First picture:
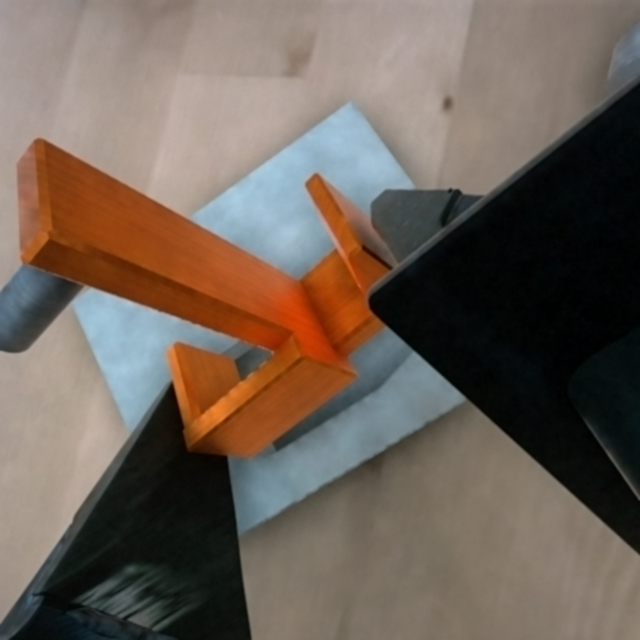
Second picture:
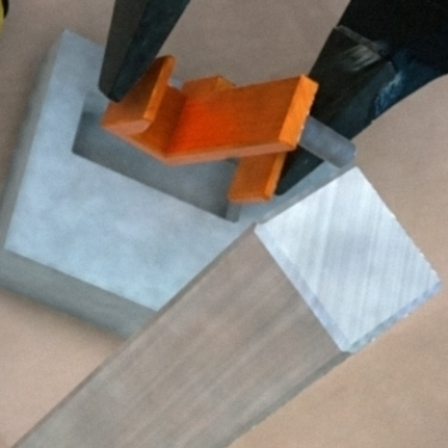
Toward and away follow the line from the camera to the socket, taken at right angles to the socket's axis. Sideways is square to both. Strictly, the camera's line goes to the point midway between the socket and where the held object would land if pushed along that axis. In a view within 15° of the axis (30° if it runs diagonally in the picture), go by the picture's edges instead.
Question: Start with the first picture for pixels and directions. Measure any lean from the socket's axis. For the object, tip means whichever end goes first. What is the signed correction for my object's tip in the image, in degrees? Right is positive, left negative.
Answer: -21°
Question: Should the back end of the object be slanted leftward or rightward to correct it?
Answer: It should be slanted rightward.
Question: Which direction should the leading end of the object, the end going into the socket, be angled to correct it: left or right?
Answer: left
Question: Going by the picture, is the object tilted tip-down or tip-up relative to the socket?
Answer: tip-down
